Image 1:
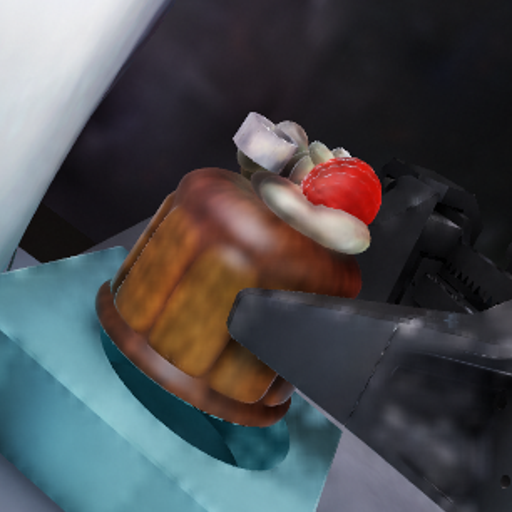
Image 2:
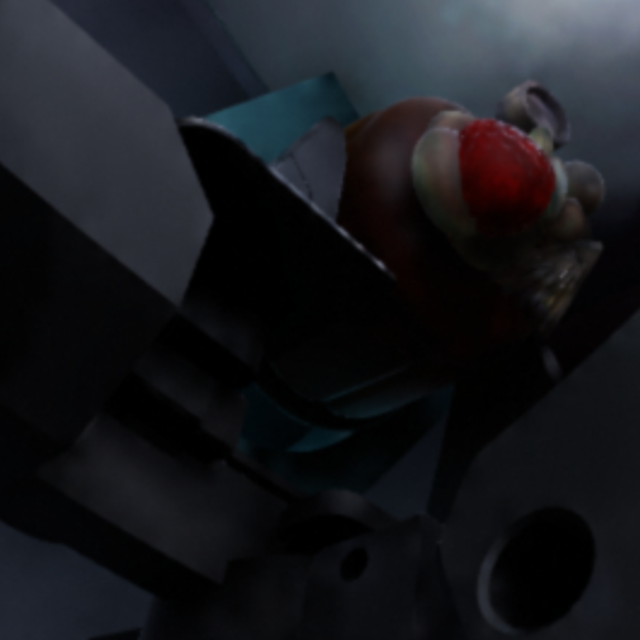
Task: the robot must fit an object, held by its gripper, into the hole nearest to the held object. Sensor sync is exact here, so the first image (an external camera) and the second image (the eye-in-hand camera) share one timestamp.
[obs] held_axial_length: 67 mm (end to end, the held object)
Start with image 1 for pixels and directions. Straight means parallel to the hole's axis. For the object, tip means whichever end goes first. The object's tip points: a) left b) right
b
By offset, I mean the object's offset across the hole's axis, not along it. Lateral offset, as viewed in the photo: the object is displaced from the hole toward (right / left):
Left
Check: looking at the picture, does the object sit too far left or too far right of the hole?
Too far left
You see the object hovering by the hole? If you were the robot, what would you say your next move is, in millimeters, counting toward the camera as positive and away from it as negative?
+2.1 mm
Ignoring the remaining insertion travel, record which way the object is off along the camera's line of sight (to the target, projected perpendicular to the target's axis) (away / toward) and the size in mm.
Away, 2.1 mm
